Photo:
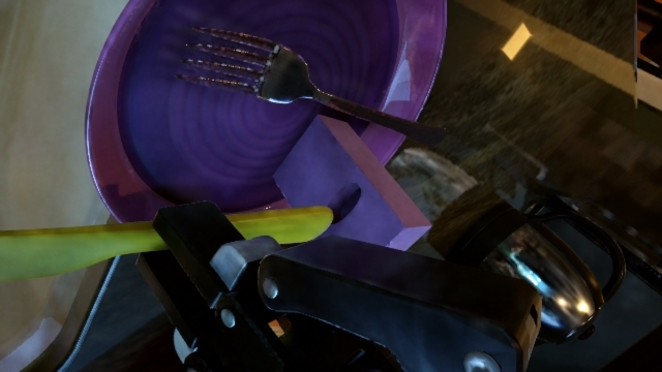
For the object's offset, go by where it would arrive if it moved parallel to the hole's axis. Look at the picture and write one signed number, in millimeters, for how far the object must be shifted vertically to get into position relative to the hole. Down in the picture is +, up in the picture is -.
-9.6 mm

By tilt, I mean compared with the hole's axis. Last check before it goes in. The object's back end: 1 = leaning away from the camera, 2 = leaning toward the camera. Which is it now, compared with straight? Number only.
1

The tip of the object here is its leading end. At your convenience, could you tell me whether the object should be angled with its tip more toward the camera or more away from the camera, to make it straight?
Away

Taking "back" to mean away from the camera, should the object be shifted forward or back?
forward

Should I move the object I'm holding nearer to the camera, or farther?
I should move it nearer.
